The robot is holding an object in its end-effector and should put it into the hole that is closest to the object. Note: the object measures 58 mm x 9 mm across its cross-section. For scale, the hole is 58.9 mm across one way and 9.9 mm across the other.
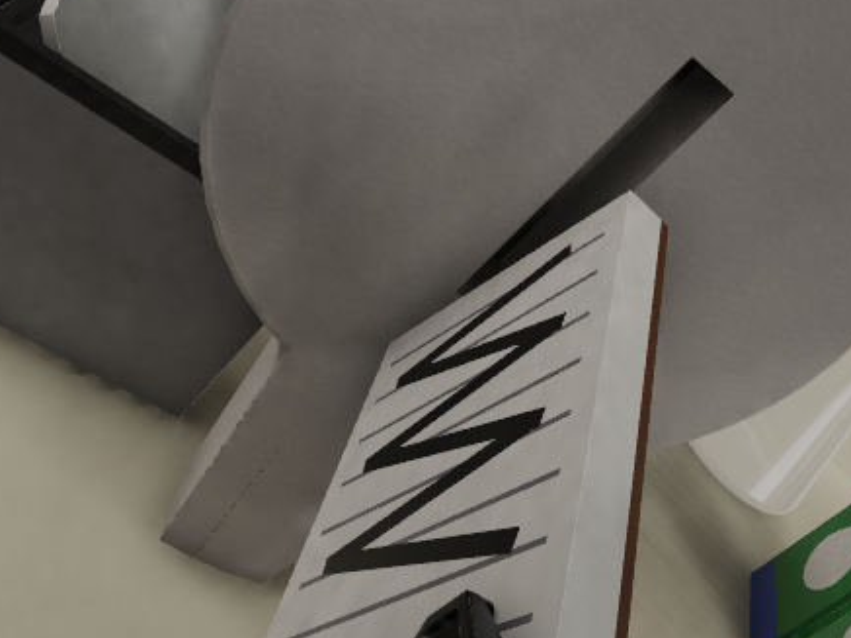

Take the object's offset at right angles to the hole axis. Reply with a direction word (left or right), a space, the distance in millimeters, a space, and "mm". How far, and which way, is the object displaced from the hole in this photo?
left 13.2 mm
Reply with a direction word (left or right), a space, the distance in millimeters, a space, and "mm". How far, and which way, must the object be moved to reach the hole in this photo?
right 13.2 mm
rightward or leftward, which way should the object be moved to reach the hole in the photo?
rightward
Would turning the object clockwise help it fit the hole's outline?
No.
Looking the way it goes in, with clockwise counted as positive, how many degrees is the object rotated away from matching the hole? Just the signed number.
+5
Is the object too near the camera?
No
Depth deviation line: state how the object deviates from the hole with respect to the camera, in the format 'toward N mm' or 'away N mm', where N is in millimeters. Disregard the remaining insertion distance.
away 10.9 mm
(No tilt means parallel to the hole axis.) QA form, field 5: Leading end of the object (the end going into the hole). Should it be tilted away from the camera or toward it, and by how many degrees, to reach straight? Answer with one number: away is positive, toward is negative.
6°
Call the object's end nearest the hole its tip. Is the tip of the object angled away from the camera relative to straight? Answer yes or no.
no
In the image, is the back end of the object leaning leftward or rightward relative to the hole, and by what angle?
Leftward, 13°
